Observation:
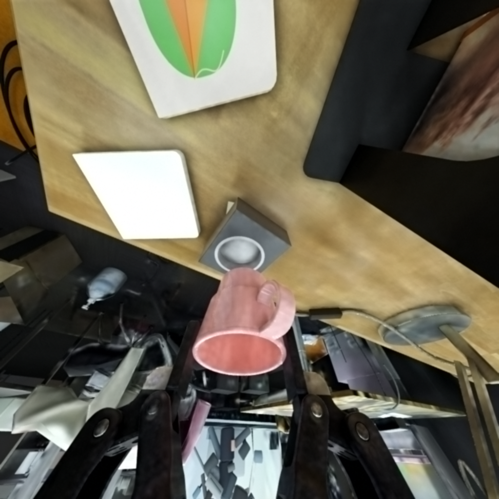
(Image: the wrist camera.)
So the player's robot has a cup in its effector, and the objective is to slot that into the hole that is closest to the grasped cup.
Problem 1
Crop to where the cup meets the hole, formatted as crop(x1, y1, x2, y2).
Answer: crop(140, 190, 350, 400)
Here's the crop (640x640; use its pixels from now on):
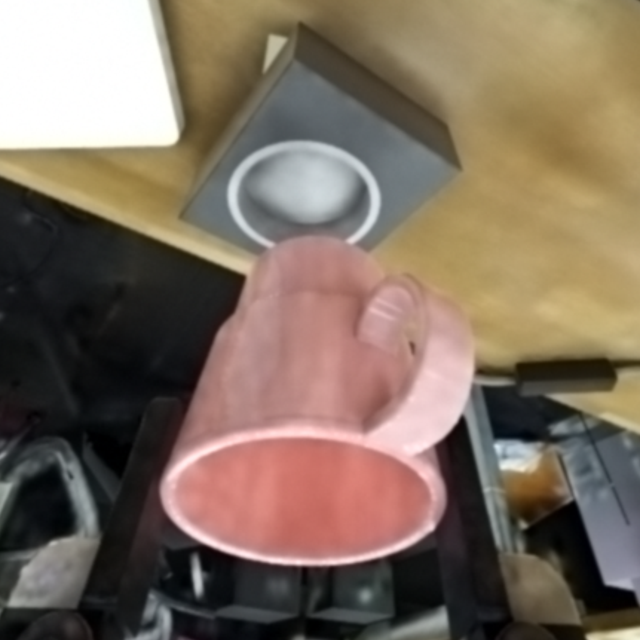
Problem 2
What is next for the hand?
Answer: Tilt the cup's back end 6 degrees to the far side, pivoting on its leading end. Move the cup 6.6 mm left and 6.5 mm to the near side. Then slide it straight in.
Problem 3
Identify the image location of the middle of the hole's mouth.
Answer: (304, 203)
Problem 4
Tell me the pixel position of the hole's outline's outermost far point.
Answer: (301, 249)
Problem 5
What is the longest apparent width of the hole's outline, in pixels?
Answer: 135 px
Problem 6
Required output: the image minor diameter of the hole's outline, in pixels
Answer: 100 px
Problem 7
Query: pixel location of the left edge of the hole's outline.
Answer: (236, 199)
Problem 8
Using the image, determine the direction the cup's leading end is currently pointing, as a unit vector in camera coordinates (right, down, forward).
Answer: [0.01, -0.54, 0.84]
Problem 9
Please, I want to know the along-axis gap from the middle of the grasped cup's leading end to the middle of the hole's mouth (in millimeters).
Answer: 34.9 mm
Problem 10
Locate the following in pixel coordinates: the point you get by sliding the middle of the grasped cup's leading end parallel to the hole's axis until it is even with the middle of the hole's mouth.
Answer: (320, 217)
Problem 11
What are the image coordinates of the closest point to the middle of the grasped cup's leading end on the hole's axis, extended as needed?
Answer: (297, 274)
